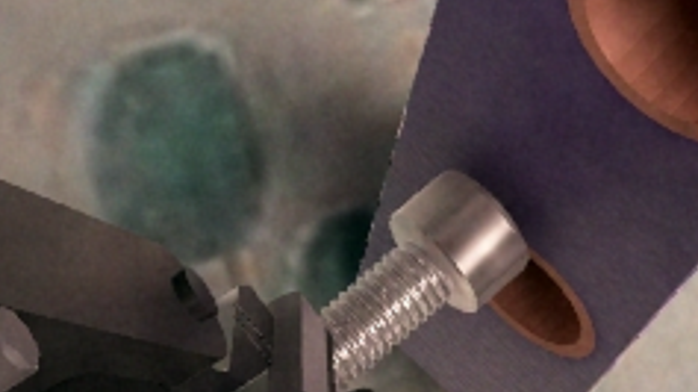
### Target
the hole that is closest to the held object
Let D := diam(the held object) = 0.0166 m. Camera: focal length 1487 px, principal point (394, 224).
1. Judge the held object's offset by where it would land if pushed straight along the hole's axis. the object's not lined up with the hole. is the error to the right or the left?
to the left
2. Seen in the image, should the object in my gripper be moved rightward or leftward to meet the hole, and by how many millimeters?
Rightward, 10.6 mm
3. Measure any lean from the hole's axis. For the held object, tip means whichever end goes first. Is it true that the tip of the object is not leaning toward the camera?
No
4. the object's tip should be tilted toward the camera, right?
no
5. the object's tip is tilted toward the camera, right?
yes
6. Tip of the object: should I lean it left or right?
Left.
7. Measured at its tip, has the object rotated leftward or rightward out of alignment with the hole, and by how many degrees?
Rightward, 4°
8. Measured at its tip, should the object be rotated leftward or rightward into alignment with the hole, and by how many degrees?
Leftward, 4°
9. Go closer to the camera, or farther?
Farther.
